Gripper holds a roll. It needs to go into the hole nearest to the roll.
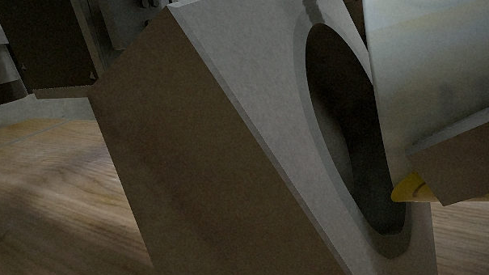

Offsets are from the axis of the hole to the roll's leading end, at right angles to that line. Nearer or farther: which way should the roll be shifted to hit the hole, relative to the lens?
Nearer

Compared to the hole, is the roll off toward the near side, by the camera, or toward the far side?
Toward the far side, 2 mm.

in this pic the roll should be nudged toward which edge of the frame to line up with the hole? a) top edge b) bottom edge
b

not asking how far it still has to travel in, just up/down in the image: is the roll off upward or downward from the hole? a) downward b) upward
b

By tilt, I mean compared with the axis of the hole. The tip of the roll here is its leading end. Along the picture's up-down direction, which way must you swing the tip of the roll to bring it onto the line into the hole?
Downward

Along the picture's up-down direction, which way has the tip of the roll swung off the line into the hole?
Upward

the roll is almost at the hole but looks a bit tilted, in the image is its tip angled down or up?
its tip is angled up.

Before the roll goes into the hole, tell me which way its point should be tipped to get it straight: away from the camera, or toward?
Away
